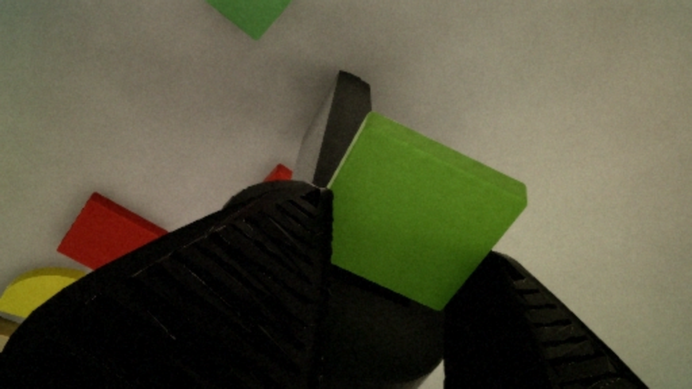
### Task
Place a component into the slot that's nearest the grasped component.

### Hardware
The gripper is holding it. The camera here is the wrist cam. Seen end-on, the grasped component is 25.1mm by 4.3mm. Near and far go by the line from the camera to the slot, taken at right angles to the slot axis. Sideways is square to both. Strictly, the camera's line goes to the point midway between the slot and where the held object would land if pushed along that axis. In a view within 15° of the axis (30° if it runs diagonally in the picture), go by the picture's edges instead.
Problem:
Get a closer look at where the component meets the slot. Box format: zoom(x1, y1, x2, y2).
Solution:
zoom(170, 9, 550, 389)
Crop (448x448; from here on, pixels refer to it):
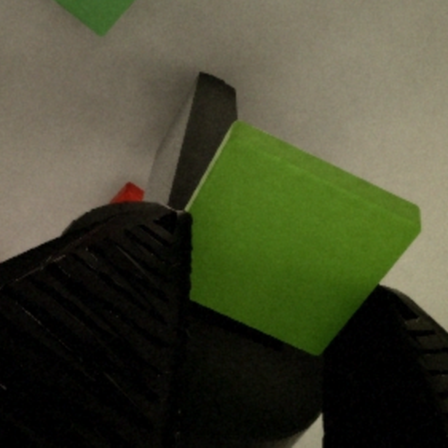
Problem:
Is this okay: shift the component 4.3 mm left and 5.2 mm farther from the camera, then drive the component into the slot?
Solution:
No. Tilt the component's back end 4.8° farther from the camera, pivoting on its leading end. Turn it 5.3° counterclockwise, as seen from its back end. Then make that move, and guide it straight in.
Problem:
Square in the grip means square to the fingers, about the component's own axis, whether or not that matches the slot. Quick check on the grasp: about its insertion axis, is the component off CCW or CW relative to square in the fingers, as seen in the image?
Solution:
CW
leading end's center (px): (236, 309)
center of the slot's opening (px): (201, 305)
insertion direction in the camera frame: [-0.45, 0.72, 0.53]
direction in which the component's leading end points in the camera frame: [-0.41, 0.69, 0.60]
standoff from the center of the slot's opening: 6.8 mm
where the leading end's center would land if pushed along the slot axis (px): (213, 342)
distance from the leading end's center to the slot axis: 6.8 mm
